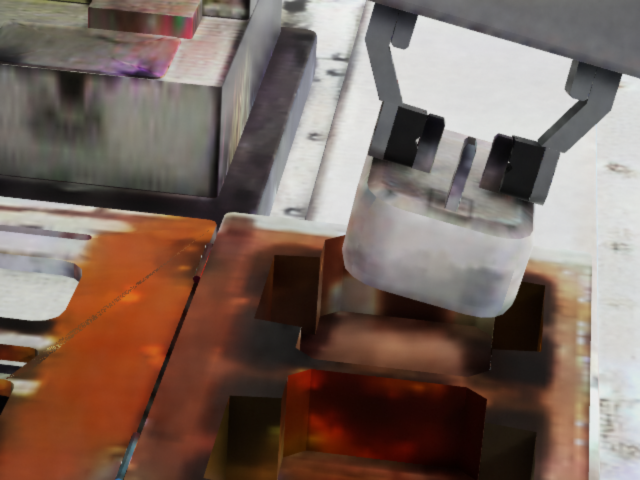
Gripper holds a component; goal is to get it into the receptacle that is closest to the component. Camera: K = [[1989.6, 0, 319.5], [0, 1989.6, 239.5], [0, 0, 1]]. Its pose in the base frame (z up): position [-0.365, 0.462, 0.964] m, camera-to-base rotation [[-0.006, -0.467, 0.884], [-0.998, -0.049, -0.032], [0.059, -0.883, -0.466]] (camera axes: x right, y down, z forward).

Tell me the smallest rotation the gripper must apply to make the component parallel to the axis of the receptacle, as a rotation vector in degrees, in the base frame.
[-11, -2, 0]

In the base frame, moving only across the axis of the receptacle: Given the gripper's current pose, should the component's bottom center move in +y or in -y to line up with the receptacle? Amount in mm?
6.6 mm +y

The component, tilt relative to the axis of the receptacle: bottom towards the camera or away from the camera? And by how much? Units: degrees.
3° towards

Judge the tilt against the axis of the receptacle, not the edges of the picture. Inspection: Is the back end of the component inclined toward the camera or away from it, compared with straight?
The back end is inclined 3° away from the camera.

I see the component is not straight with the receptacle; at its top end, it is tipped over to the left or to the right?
It is tipped to the right.

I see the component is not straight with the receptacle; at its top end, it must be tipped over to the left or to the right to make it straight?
It must be tipped to the left.

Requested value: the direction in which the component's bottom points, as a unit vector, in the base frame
[-0.04, 0.20, -0.98]

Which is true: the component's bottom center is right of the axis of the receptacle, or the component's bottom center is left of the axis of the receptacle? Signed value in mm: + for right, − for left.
6.5

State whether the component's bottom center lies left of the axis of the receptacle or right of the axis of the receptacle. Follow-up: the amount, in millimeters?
6.5 mm right
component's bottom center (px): [428, 256]
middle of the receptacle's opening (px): [404, 301]
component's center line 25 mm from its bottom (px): [450, 187]
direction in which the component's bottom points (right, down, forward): [-0.26, 0.87, 0.41]
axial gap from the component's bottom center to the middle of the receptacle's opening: 17.4 mm
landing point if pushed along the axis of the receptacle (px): [424, 302]
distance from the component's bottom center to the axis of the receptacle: 6.6 mm
